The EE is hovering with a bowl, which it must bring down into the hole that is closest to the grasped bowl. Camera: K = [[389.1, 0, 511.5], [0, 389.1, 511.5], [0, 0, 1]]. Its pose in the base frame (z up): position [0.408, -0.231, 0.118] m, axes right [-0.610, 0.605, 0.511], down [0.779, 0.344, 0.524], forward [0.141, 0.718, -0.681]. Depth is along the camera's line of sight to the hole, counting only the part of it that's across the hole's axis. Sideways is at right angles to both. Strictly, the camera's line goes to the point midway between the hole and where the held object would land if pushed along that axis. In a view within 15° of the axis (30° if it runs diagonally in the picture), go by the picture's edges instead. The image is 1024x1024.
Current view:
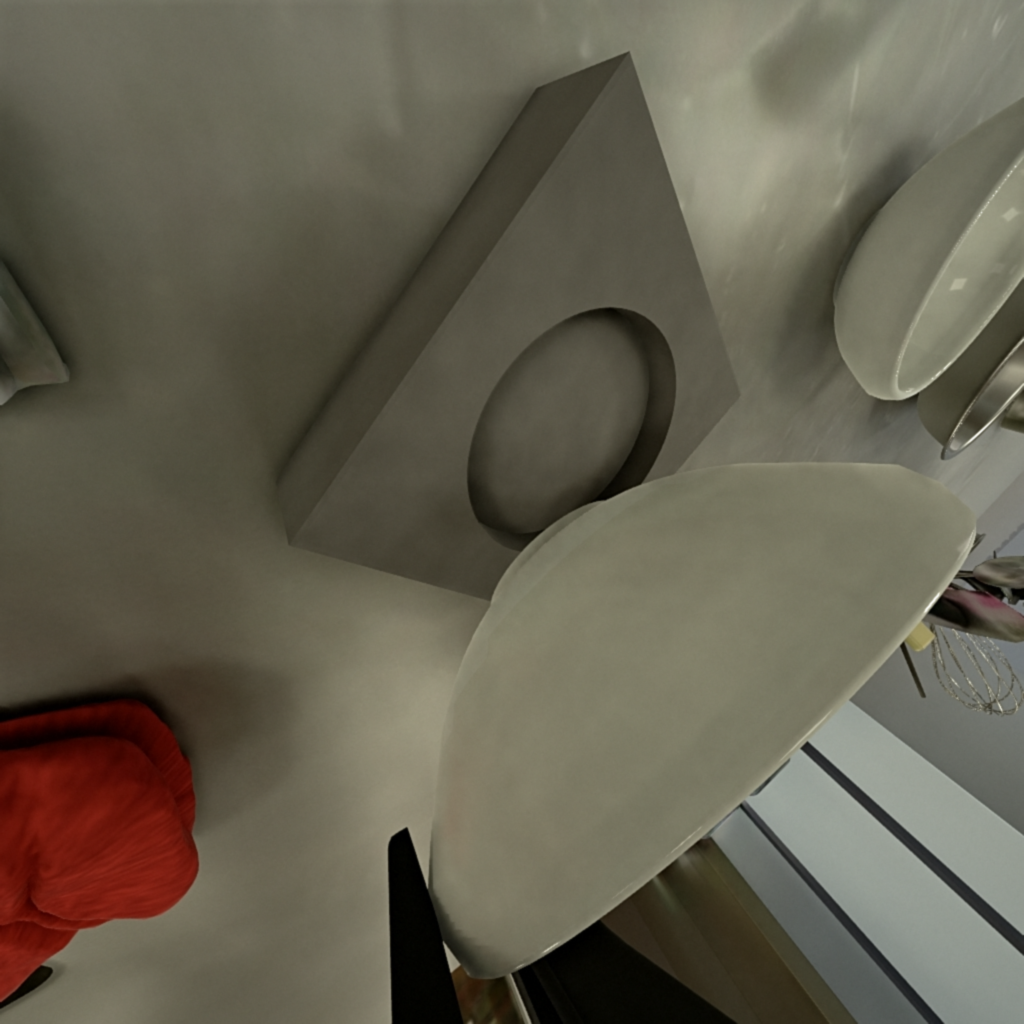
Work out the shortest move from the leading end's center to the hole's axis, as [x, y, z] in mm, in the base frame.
[-31.5, 3.5, 0.0]
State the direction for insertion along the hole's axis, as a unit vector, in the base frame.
[0.00, 0.00, -1.00]
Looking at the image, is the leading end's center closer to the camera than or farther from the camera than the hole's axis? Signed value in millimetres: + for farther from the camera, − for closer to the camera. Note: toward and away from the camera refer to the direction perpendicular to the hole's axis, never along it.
-2.3
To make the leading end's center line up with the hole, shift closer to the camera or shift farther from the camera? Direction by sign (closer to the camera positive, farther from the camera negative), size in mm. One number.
-2.3
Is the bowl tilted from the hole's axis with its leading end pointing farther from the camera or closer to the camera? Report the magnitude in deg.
11° closer
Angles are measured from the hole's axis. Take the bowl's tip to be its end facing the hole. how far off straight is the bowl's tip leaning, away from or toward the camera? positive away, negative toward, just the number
-11°
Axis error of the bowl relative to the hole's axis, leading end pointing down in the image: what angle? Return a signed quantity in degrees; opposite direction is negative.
-3
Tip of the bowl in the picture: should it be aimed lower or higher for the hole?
lower
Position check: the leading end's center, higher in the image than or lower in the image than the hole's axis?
Lower
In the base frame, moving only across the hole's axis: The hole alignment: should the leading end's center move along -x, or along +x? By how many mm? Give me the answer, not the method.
31.5 mm -x
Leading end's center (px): (560, 566)
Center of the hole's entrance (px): (582, 449)
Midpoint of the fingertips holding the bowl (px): (434, 829)
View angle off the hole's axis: 49°
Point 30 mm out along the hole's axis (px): (652, 495)
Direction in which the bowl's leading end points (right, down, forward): [-0.57, -0.63, 0.53]
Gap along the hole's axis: 24.0 mm
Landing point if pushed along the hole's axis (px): (516, 521)
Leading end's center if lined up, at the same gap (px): (636, 484)
